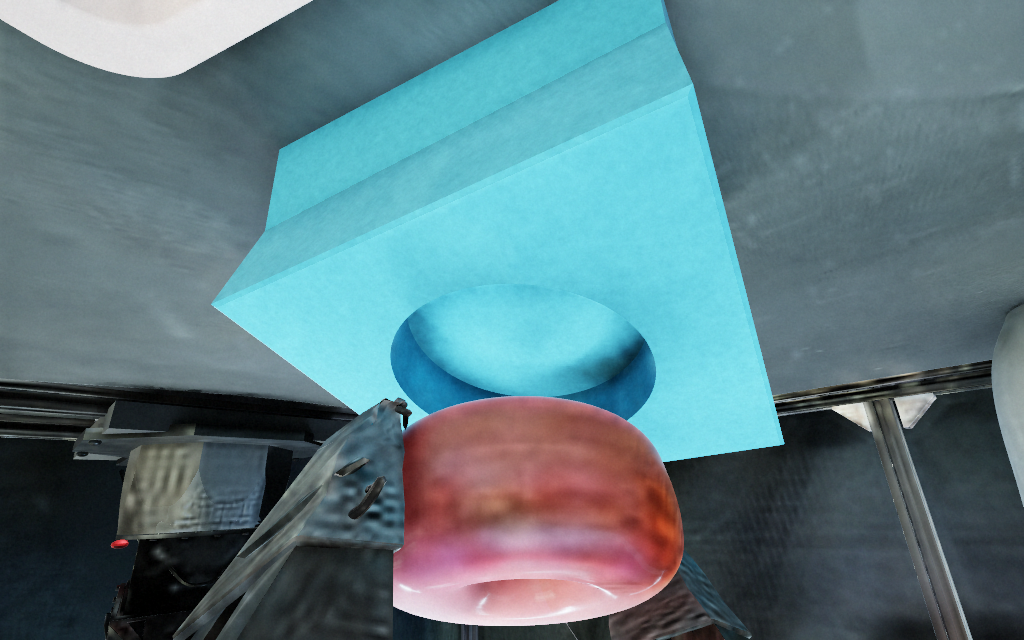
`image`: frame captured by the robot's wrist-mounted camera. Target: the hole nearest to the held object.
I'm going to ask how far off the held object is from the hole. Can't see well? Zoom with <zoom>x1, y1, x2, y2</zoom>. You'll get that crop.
<zoom>160, 80, 720, 640</zoom>
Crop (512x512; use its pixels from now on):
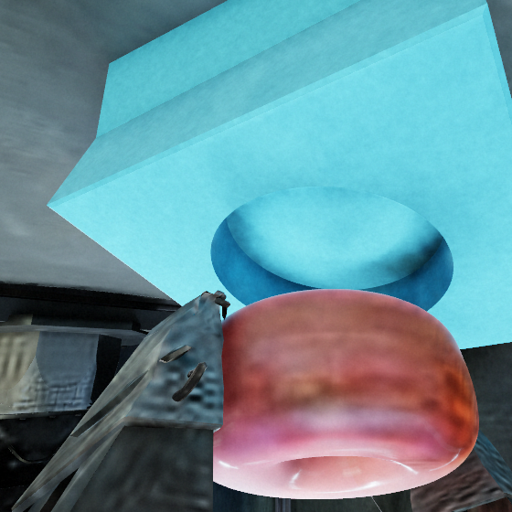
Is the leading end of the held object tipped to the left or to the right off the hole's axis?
Left
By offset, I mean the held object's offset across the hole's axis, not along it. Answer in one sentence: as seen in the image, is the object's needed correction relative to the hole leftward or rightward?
Its needed correction is leftward.
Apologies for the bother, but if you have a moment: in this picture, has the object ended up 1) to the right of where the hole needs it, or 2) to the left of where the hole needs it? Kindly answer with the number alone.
1
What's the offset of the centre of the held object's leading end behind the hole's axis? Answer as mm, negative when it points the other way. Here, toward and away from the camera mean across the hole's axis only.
0.0
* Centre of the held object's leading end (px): (326,345)
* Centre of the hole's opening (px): (329,274)
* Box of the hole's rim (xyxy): [210, 186, 453, 332]
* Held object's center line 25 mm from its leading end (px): (330,468)
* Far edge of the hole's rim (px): (324,332)
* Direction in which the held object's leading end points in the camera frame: [-0.02, -0.74, 0.68]
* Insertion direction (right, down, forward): [0.09, -0.73, 0.68]
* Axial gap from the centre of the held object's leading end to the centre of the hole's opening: 20.0 mm
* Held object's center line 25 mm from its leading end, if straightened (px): (316,467)
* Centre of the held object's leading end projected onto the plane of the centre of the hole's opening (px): (332,274)
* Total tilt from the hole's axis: 6 deg
